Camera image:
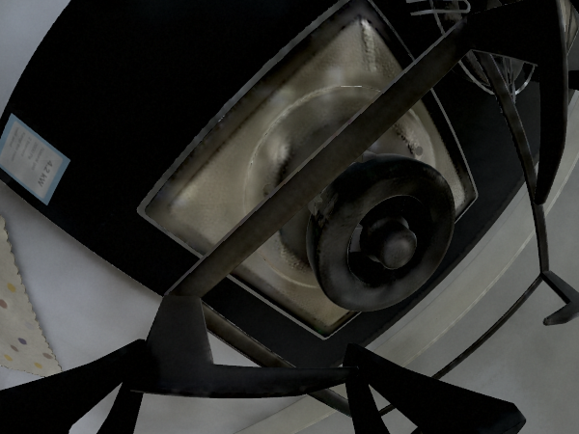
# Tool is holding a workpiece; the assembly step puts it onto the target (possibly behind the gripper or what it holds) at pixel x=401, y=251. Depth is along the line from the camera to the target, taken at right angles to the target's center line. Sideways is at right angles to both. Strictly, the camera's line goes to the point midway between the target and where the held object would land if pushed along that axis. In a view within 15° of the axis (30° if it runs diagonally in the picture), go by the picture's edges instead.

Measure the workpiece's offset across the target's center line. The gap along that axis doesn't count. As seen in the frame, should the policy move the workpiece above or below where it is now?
Above
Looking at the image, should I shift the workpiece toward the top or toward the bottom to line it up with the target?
Shift it toward the top of the image.
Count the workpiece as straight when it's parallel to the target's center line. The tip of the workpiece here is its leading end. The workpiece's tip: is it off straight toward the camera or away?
Away, by 8°.
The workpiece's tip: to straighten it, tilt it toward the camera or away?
Toward, by 8°.
